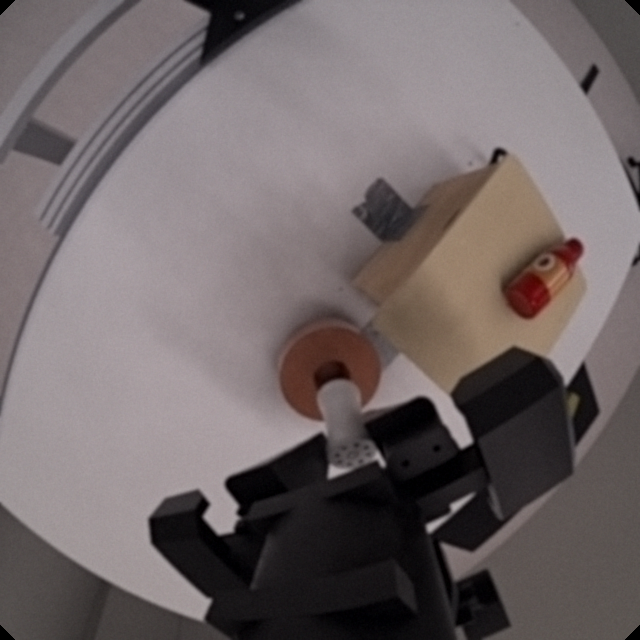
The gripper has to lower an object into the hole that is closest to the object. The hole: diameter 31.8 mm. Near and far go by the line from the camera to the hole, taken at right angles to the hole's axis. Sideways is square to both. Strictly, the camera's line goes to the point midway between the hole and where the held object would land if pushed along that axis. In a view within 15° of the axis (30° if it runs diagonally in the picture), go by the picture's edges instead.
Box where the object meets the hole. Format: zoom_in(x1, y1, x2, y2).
zoom_in(260, 350, 410, 500)
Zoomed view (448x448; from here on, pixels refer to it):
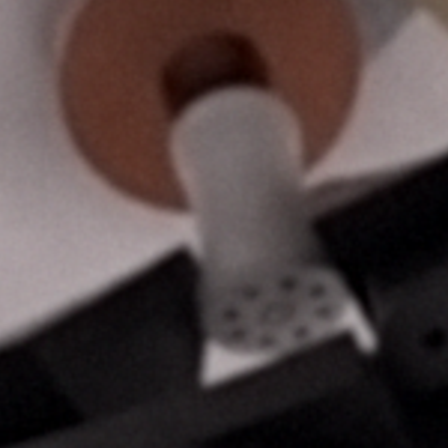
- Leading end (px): (233, 135)
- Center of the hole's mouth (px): (215, 83)
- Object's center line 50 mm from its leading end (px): (272, 294)
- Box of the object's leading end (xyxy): [171, 85, 294, 180]
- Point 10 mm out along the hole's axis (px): (222, 98)
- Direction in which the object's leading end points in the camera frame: [-0.11, -0.45, 0.89]
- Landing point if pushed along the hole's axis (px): (207, 77)
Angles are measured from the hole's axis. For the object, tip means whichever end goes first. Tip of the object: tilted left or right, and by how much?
Right by 7.5°
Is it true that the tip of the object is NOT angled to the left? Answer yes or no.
yes
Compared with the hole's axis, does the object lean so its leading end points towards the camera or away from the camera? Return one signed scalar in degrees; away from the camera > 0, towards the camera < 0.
-11.7
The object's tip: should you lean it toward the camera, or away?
away
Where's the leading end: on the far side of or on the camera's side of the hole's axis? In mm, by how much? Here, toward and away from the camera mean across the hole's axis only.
Camera's side, 2.7 mm
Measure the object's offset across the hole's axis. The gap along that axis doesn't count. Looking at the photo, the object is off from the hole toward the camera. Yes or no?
Yes
